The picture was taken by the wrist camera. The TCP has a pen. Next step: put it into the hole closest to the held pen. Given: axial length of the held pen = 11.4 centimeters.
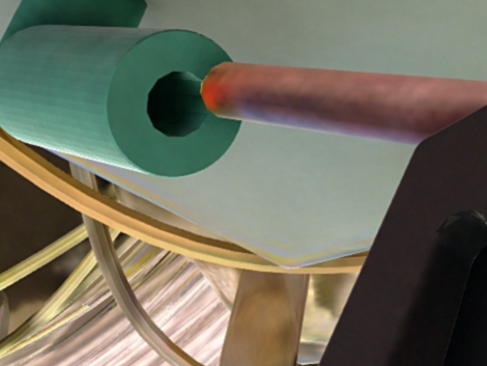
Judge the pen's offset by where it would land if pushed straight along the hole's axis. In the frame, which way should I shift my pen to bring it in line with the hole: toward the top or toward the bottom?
bottom
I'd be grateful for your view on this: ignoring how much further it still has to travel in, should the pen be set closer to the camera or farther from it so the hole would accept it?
closer
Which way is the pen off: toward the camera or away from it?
Away from the camera, 3.7 mm.
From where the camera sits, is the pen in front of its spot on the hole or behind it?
behind
